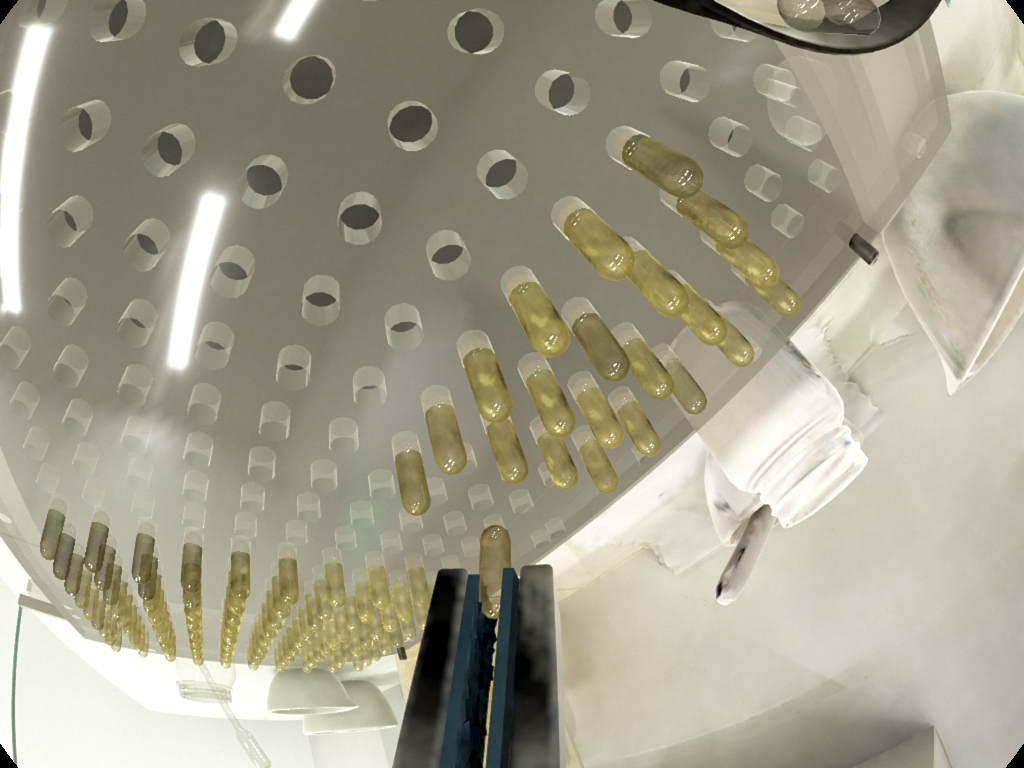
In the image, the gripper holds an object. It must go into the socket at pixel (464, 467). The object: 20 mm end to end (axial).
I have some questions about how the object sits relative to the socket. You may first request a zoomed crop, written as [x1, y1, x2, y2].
[320, 310, 670, 660]
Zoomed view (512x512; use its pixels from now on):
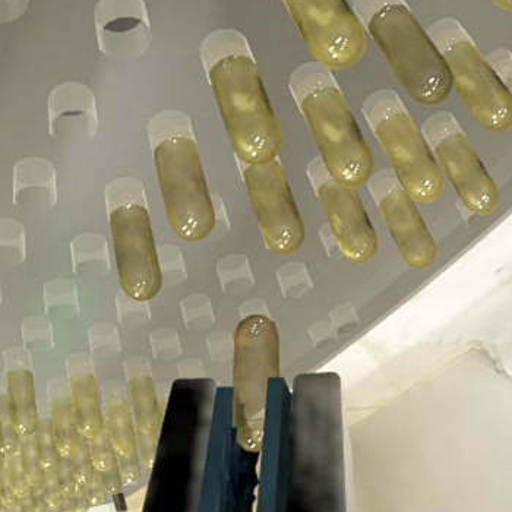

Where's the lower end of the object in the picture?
(256, 316)

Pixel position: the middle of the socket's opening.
(211, 230)

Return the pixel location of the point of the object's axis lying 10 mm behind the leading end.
(256, 383)

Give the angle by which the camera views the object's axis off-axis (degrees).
64

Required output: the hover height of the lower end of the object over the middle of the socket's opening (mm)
21

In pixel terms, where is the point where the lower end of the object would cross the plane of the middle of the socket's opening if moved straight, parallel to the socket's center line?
(220, 199)

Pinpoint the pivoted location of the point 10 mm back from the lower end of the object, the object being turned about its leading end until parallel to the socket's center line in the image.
(277, 380)

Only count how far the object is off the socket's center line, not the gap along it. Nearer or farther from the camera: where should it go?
farther

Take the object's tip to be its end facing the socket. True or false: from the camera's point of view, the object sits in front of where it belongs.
True

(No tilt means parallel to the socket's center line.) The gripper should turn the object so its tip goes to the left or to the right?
So the tip goes to the left.

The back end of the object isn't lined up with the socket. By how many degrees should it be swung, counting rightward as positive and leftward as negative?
+16°

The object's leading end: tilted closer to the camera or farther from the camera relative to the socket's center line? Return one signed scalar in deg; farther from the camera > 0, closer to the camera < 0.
+3

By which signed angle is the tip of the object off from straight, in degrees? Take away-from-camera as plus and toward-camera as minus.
+3°

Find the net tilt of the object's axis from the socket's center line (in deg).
16
